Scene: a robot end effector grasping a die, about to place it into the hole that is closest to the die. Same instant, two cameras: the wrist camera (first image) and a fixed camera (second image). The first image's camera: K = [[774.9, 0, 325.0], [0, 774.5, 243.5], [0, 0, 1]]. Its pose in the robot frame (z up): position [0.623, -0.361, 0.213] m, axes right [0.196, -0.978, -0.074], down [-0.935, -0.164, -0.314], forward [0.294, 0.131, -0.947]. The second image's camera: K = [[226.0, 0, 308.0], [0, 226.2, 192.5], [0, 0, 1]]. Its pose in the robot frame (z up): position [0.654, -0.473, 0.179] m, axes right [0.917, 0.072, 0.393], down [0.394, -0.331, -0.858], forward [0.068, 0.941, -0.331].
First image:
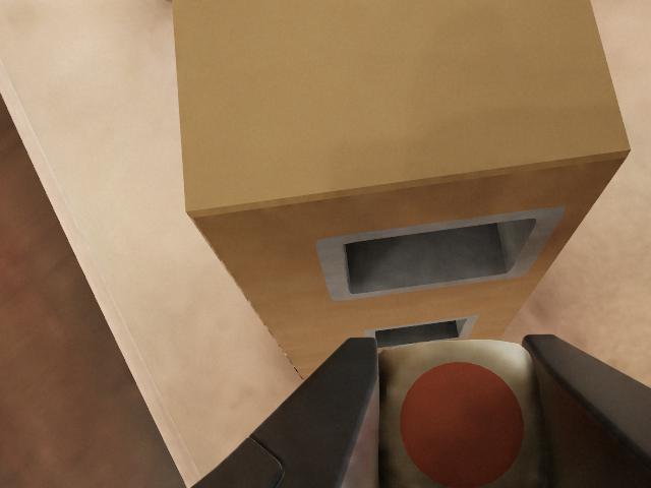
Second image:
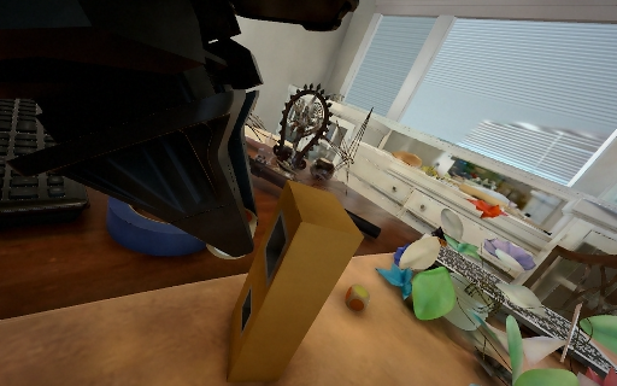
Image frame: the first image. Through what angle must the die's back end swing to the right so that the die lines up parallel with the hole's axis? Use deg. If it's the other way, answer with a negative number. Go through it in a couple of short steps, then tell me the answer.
Leading end at (448, 350)
10 mm back along its center line: (453, 424)
If it were straight, that would be at (460, 423)
The difference has a component of 7.0 px to the left
At about 7.48 px/mm, that's 7.0 / 7.48 = 0.9 mm
Its back end leans asin(0.9 / 10) = 5° that way, so its leading end points to the right
Answer: +5
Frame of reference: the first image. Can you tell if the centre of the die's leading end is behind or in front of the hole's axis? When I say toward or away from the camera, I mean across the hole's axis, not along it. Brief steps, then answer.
The first image: leading end at (448, 350), hole at (433, 260)
The second image: leading end at (252, 236), hole at (274, 245)
Let g be the gap along the axis, d the offset away from the first image's camera, and s the offset to the right in the first image
s ≈ -0.2 mm
In the first image it looks 12.7 mm out along the axis: 0.96 g + 0.28 d = 12.7
In the second image it looks -2.5 mm across the axis (down is positive): 0.86 d + 0.5 s = -2.5
Solving: g = 14.0 mm, d = -2.8 mm
Answer: In front
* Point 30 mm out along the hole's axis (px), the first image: (469, 469)
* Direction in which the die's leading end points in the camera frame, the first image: [-0.03, -0.96, 0.29]
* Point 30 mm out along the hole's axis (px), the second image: (220, 234)
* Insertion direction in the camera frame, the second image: [0.89, 0.27, 0.36]
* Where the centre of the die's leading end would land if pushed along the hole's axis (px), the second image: (276, 241)
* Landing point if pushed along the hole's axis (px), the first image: (431, 255)
